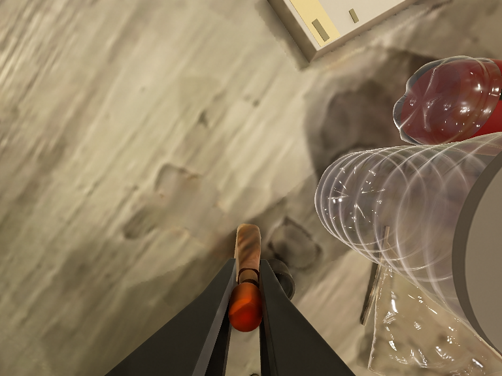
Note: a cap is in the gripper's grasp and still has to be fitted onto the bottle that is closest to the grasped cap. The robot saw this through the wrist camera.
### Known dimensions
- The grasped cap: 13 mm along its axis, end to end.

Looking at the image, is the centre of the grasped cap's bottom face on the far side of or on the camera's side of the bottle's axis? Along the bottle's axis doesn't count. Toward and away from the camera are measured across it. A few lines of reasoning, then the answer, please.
Leading end at (246, 296), bottle at (249, 288)
Gap along the axis ≈ 11.5 mm
Pushed straight on, it lands at (245, 281)
Its miss has a component of 6.9 px towards the camera
Scale that way ≈ 2.09 px/mm
Offset = 6.9 / 2.09 = 3.3 mm
Final answer: camera's side
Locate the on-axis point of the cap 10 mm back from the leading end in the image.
(245, 311)
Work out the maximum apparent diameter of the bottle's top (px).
20 px
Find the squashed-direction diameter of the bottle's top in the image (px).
19 px
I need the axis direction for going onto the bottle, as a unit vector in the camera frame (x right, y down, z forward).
[-0.05, -0.08, 1.00]
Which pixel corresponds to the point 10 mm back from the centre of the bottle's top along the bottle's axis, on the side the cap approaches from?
(250, 301)
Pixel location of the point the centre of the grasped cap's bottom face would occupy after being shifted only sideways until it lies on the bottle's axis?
(250, 304)
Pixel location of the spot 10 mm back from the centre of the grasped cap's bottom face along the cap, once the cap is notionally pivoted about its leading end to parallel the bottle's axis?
(246, 312)
